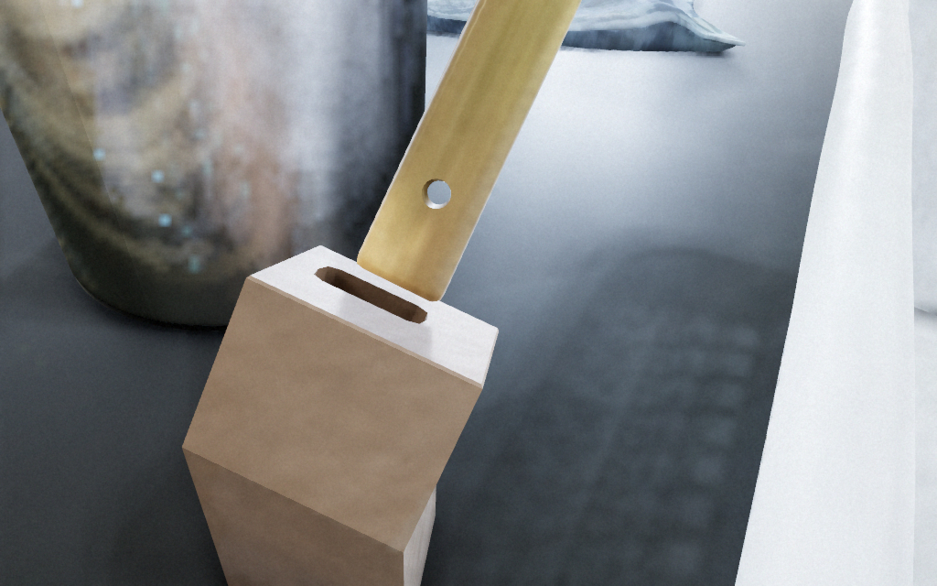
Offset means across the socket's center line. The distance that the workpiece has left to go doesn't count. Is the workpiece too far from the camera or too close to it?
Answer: Too close to the camera, by 1.3 mm.

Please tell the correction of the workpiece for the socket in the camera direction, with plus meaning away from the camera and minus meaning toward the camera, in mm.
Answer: +1.3 mm

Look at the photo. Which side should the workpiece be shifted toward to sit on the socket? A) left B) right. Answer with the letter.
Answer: A

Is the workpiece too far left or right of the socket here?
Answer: right

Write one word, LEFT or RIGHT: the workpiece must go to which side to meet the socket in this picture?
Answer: LEFT
